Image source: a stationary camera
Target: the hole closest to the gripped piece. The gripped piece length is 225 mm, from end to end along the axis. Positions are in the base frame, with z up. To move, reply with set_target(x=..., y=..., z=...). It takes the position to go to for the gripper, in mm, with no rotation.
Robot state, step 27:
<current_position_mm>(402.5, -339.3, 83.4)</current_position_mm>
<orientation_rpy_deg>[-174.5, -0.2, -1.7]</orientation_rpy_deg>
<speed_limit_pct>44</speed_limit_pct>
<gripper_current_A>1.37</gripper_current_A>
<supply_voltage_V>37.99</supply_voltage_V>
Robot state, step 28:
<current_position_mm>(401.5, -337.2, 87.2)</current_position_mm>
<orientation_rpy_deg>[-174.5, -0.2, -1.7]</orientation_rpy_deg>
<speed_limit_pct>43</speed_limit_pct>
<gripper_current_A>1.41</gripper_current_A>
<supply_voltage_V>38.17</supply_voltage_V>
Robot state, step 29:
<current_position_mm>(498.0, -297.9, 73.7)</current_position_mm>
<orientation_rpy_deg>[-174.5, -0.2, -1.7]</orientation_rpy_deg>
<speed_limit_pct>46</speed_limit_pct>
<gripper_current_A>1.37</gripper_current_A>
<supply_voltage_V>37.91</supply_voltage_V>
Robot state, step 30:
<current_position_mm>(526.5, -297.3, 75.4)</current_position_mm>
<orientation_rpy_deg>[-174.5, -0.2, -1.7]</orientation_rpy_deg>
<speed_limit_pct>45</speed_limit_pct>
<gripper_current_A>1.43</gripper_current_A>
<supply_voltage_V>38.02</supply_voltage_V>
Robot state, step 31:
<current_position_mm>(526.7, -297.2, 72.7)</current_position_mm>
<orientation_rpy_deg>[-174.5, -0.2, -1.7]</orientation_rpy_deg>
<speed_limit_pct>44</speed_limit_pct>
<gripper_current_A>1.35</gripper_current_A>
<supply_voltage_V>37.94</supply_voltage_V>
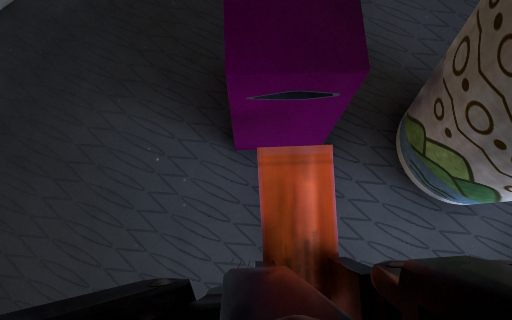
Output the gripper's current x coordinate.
526.7 mm

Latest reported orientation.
[-174.5, -0.2, -1.7]
